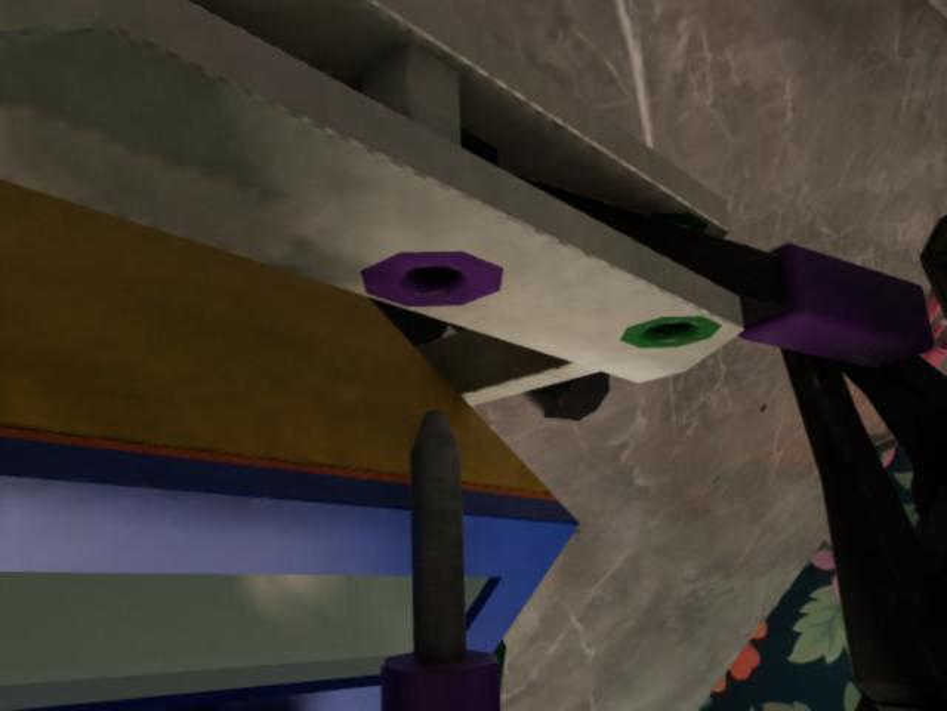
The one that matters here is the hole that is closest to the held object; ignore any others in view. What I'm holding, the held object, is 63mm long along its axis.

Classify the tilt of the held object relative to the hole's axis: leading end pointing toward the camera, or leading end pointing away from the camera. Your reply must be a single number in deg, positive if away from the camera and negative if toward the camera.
-8
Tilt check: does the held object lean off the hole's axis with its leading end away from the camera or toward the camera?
Toward
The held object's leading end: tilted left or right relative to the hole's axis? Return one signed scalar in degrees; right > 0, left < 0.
0
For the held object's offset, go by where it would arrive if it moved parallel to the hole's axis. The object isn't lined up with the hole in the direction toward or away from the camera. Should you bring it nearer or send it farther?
Nearer
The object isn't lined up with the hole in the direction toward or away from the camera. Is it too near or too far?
Too far
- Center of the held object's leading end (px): x=434, y=411
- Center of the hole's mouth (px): x=432, y=281
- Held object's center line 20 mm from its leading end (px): x=438, y=584
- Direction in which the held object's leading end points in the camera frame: [-0.03, -0.98, 0.17]
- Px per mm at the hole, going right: 8.1
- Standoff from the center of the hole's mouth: 16.0 mm
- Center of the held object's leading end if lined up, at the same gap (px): x=435, y=407
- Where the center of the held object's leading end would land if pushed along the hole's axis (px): x=432, y=286
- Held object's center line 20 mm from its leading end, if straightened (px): x=437, y=585
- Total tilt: 8°
